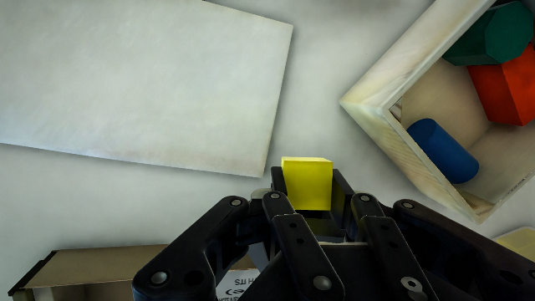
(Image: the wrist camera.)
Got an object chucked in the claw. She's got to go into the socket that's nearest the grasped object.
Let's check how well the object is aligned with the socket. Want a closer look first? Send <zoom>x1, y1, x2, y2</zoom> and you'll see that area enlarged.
<zoom>220, 130, 360, 270</zoom>
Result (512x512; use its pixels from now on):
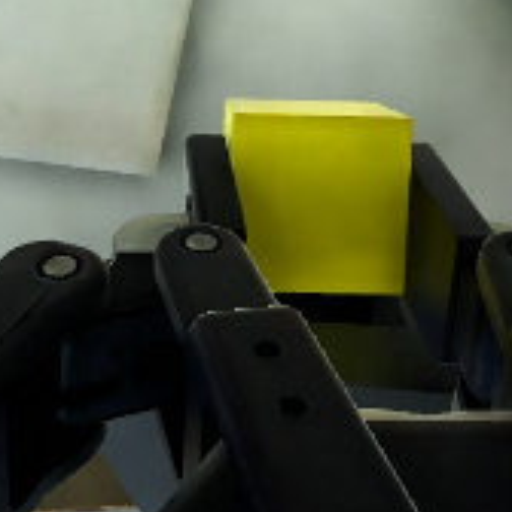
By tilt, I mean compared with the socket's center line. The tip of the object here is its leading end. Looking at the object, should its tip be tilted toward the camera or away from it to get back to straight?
away
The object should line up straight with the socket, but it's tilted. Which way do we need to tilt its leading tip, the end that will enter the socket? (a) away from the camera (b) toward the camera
a
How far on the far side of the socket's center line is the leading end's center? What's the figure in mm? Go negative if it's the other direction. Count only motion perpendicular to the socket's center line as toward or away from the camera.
-10.7
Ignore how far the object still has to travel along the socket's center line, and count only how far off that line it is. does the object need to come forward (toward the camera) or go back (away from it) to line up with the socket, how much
back, 10.7 mm
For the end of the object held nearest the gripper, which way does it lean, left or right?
left
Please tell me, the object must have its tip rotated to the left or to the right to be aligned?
To the left.
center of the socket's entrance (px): [305, 277]
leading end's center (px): [305, 270]
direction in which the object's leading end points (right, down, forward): [-0.03, 1.00, 0.06]
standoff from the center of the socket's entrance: 6.7 mm
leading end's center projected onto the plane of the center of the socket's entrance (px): [302, 304]
